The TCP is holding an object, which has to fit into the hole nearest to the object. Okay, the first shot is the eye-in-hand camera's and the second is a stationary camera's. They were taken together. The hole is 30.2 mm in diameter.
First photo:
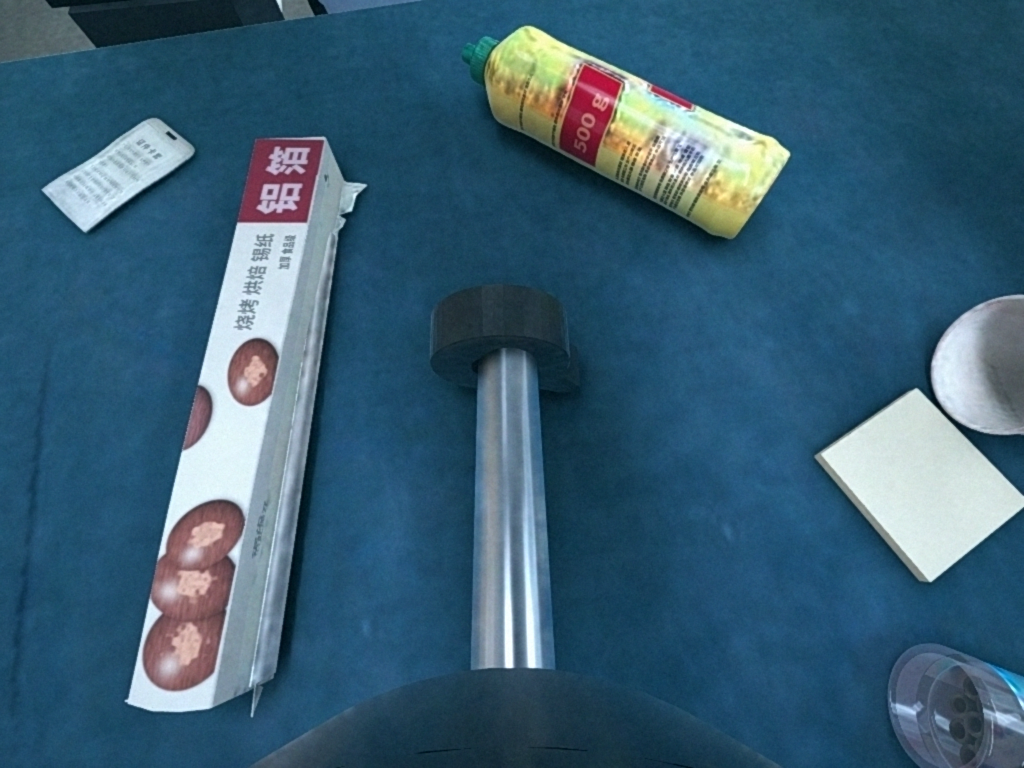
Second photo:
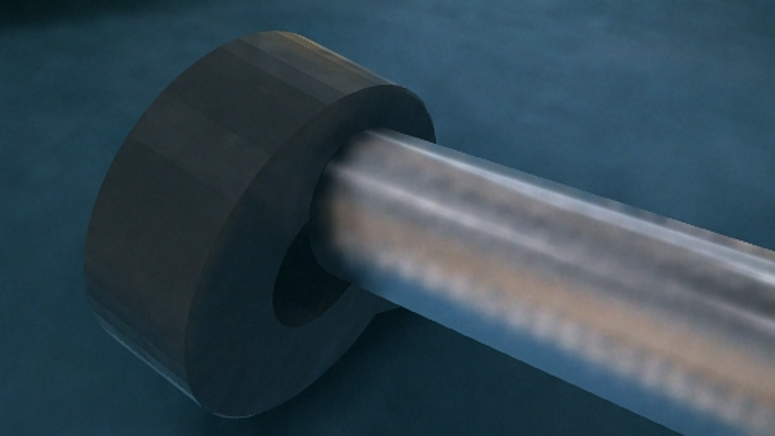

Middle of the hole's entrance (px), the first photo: (500, 366)
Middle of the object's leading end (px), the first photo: (507, 365)
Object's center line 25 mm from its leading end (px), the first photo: (508, 410)
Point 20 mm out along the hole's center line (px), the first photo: (501, 403)
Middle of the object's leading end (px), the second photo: (362, 202)
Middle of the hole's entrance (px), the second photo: (327, 259)
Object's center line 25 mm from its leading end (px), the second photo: (475, 246)
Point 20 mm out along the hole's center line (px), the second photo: (409, 311)
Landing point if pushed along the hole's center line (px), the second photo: (338, 188)
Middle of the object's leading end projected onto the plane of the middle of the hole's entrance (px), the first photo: (507, 354)
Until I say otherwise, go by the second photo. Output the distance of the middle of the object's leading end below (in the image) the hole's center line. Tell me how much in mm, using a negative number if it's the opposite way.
-12.4
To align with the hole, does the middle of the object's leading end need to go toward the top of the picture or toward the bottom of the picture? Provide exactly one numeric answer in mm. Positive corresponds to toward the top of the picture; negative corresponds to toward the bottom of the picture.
-12.4
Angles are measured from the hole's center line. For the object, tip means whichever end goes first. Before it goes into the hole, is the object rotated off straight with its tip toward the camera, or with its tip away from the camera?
It's rotated with its tip away from the camera.
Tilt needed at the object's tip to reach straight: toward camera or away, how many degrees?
Toward, 11°
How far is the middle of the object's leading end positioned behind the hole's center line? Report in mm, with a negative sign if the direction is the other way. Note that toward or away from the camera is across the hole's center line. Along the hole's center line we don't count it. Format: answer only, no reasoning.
-10.9
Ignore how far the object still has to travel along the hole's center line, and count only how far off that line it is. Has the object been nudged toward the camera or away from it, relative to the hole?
Toward it
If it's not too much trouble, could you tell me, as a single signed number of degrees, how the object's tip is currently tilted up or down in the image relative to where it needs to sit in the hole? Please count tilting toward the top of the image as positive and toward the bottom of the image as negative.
-7°
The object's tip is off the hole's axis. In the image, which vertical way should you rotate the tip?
Up
